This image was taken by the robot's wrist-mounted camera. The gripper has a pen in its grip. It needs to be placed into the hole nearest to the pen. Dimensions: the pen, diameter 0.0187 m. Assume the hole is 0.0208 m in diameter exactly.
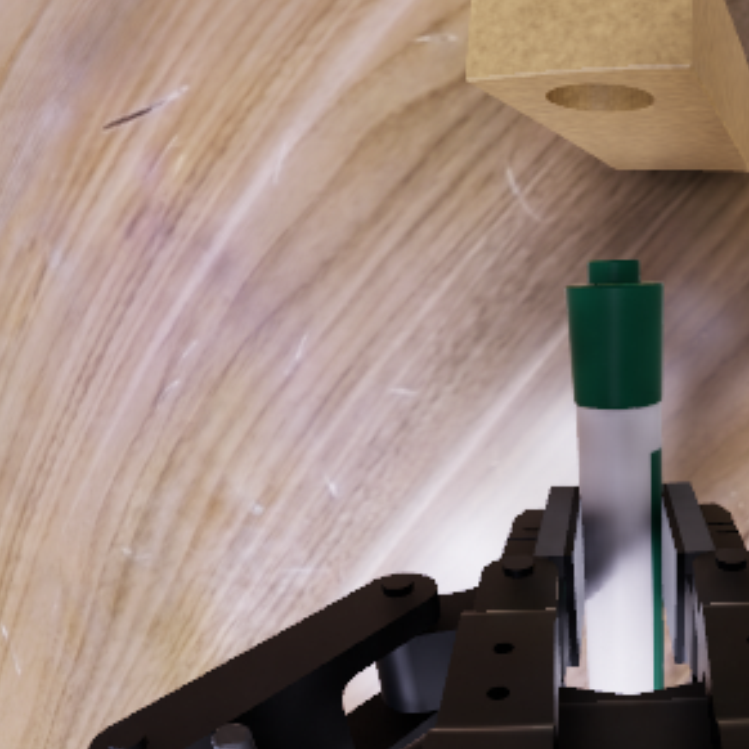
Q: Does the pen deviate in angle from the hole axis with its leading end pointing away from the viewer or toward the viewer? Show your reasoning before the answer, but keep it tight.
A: Leading end at [613, 260]
50 mm back along its center line: [621, 512]
If it were straight, that would be at [603, 516]
The difference has a component of 3.7 px away from the viewer
At about 1.43 px/mm, that's 3.7 / 1.43 = 2.6 mm
Its rear end leans asin(2.6 / 50) = 3° that way, so its leading end points toward the viewer
=> Toward
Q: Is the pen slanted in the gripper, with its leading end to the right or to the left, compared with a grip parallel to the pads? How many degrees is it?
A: 0°
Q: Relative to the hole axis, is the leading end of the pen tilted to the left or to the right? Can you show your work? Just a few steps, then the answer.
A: Leading end at [613, 260]
50 mm back along its center line: [621, 512]
If it were straight, that would be at [603, 516]
The difference has a component of 18.3 px to the right
At about 5.01 px/mm, that's 18.3 / 5.01 = 3.7 mm
Its rear end leans asin(3.7 / 50) = 4° that way, so its leading end points to the left
=> Left
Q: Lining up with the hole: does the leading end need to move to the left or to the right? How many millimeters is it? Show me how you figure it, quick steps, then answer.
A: Leading end at [613, 260], hole at [600, 98]
Gap along the axis ≈ 31.4 mm
Pushed straight in, it lands at [619, 99]
Its miss has a component of 19.3 px to the right
Scale that way ≈ 5.27 px/mm
Offset = 19.3 / 5.27 = 3.7 mm
=> 3.7 mm left
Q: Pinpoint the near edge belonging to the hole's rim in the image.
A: [600, 83]
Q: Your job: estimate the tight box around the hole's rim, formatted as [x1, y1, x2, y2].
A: [545, 83, 655, 111]
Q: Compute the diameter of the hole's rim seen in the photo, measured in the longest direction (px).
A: 110
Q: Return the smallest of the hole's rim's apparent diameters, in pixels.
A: 28
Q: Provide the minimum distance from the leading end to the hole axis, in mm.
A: 3.7
